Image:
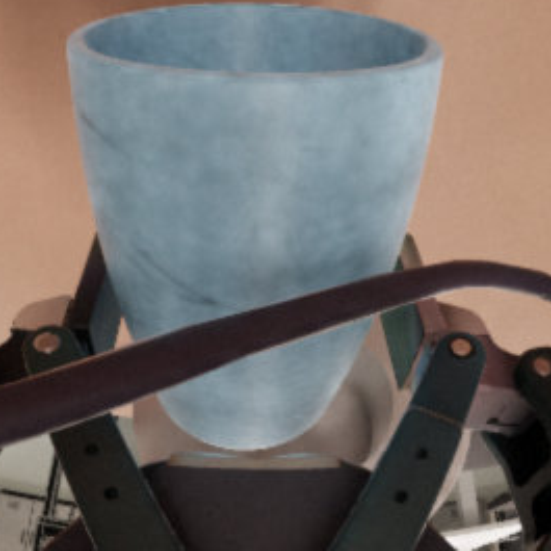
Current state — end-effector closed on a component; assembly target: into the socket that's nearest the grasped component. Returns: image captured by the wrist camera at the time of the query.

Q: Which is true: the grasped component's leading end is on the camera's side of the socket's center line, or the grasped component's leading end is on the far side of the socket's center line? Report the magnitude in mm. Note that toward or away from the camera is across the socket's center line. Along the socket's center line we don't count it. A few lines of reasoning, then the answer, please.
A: Leading end at [244, 383], socket at [307, 398]
Gap along the axis ≈ 48.9 mm
Pushed straight in, it lands at [242, 432]
Its miss has a component of 44.7 px towards the camera
Scale that way ≈ 2.3 px/mm
Offset = 44.7 / 2.3 = 19.4 mm
So: 19.4 mm to the camera's side

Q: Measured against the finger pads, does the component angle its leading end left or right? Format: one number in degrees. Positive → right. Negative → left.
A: -1

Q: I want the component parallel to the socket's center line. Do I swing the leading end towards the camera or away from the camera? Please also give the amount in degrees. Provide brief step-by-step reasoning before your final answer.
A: If it were straight, the component would be seen about 24° from end-on
It's seen about 41° from end-on
Its rear end leans 41 - 24 = 17° away from the camera, so its leading end points towards the camera
So: 17° away

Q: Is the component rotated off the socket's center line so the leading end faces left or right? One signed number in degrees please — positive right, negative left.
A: 3
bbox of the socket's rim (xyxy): [219, 324, 393, 481]
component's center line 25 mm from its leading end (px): [247, 325]
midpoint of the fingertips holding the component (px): [250, 237]
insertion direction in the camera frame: [0.02, 0.75, 0.66]
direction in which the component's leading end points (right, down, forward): [0.00, 0.91, 0.40]
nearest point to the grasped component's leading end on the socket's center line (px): [325, 342]
